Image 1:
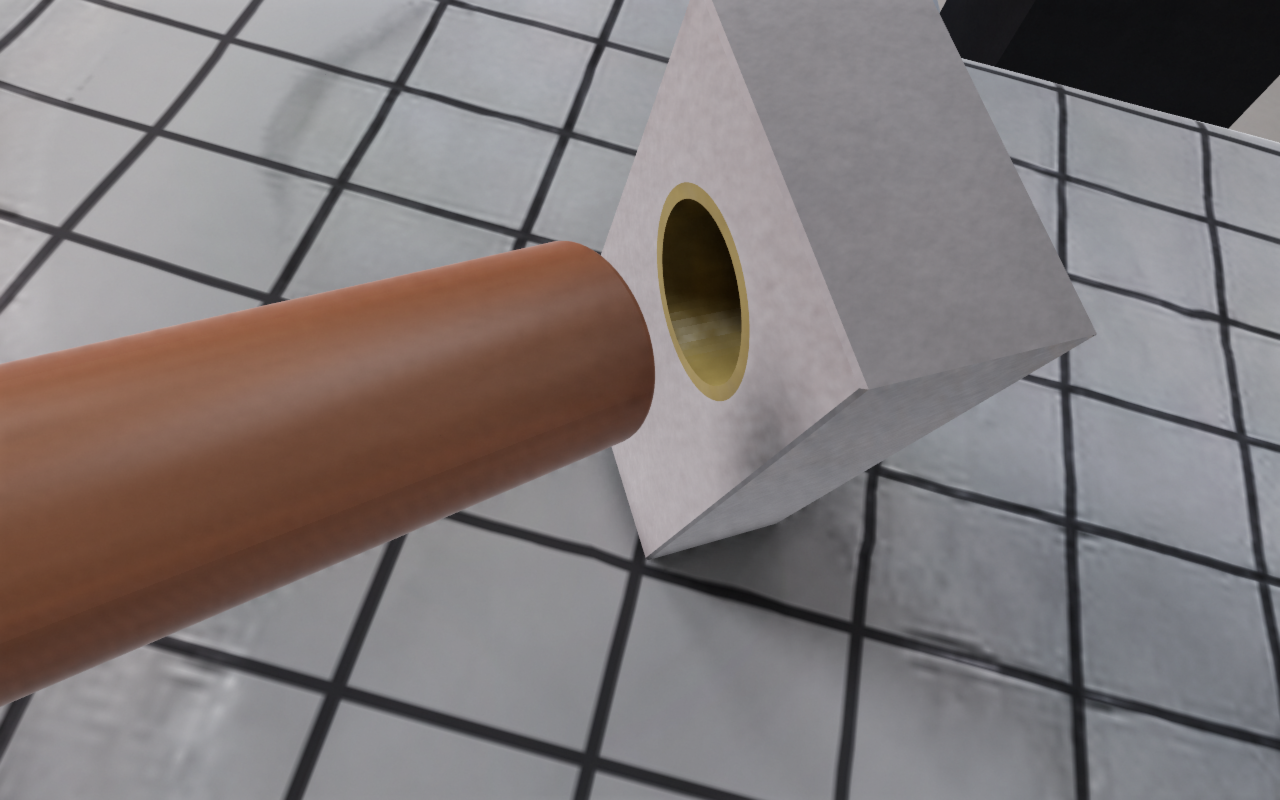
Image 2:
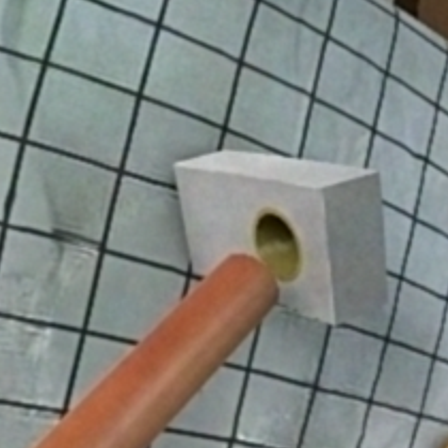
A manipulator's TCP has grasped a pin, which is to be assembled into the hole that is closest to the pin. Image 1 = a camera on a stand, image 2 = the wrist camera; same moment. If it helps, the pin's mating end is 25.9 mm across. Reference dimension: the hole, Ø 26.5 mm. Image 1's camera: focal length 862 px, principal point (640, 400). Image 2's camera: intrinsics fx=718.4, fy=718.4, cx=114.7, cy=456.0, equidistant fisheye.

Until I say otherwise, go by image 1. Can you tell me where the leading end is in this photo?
(588, 343)

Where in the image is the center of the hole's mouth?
(698, 294)

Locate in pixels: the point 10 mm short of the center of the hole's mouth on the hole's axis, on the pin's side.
(632, 306)

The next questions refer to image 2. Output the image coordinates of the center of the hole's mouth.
(276, 245)

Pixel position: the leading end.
(251, 280)

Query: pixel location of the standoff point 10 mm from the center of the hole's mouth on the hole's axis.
(256, 252)

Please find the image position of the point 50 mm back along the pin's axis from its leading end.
(174, 361)

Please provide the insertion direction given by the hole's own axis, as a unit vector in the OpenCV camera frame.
[0.87, -0.40, 0.29]

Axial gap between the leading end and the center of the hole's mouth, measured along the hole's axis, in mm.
19.8 mm

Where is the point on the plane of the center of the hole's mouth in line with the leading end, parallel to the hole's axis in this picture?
(291, 265)

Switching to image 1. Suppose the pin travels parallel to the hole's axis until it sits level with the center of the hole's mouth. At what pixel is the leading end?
(731, 314)

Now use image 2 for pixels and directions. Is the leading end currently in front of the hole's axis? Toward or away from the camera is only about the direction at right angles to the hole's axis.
Yes

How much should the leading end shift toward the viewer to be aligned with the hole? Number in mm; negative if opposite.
-4.5

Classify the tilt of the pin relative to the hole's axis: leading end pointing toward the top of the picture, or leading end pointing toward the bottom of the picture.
Up

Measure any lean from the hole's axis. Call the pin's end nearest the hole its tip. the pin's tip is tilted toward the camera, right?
no

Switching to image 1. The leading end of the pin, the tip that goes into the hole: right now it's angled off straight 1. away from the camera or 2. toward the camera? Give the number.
1

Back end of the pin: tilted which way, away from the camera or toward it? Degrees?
Toward the camera, 21°
